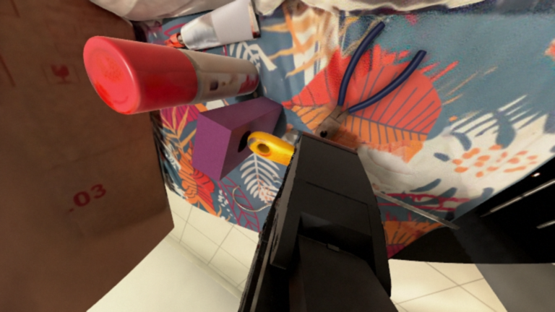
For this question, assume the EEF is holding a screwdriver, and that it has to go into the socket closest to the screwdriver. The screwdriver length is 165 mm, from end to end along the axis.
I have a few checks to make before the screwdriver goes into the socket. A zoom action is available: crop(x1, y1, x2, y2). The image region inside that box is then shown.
crop(200, 90, 300, 190)
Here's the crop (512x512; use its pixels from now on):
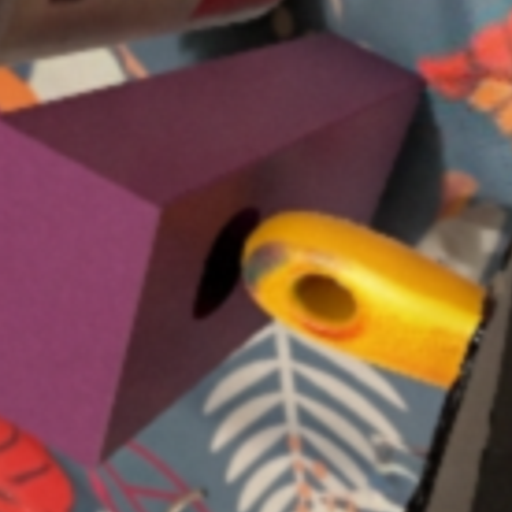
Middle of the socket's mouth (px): (226, 263)
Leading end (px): (246, 243)
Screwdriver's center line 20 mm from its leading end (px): (360, 293)
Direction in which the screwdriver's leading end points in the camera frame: [-0.91, -0.40, 0.12]
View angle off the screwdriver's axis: 71.8°
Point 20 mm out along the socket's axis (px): (332, 321)
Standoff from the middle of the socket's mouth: 2.4 mm
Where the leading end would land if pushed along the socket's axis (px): (233, 236)
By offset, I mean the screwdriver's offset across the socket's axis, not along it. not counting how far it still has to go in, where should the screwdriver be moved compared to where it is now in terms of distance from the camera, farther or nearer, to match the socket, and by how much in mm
farther, 3.2 mm
